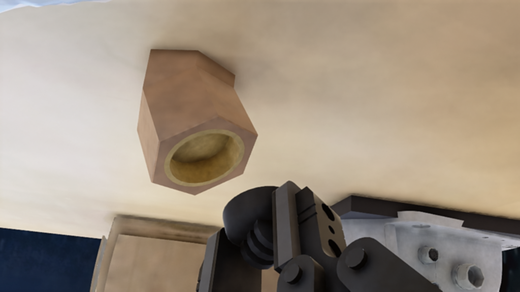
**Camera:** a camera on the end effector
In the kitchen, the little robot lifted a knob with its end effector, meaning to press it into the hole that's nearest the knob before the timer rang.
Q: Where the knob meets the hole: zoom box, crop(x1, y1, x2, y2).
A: crop(120, 22, 390, 292)
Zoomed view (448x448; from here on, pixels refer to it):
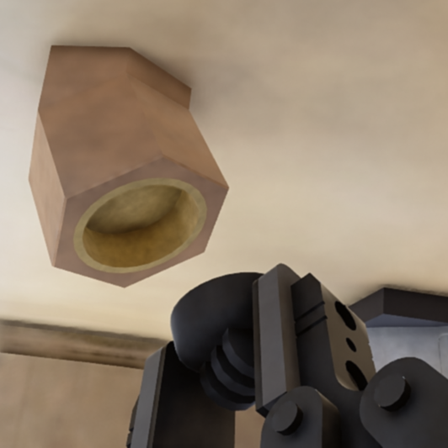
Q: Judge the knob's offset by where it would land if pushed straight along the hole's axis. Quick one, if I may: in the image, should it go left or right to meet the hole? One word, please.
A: left
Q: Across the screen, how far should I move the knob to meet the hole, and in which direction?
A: 11.7 mm to the left
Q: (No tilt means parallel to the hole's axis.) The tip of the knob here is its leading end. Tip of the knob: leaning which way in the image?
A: Right
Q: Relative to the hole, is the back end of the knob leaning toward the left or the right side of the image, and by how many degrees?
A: Toward the left side, 7.0 degrees
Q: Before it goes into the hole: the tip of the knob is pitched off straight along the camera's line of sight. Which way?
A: Away from the lens
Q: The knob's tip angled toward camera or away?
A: away
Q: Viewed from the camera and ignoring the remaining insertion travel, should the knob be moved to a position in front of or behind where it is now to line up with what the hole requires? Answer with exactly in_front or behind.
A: behind
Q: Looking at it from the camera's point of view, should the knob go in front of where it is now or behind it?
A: behind
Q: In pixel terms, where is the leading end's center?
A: (229, 308)
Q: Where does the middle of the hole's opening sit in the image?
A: (142, 228)
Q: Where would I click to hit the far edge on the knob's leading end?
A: (239, 337)
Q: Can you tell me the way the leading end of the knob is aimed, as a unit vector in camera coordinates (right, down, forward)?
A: [-0.24, -0.73, 0.64]
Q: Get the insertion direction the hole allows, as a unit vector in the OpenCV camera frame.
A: [-0.36, -0.70, 0.61]
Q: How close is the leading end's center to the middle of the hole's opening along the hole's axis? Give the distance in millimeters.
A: 35.7 mm
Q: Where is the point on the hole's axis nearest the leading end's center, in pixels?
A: (186, 342)
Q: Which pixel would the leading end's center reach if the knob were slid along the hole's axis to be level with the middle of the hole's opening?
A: (178, 195)
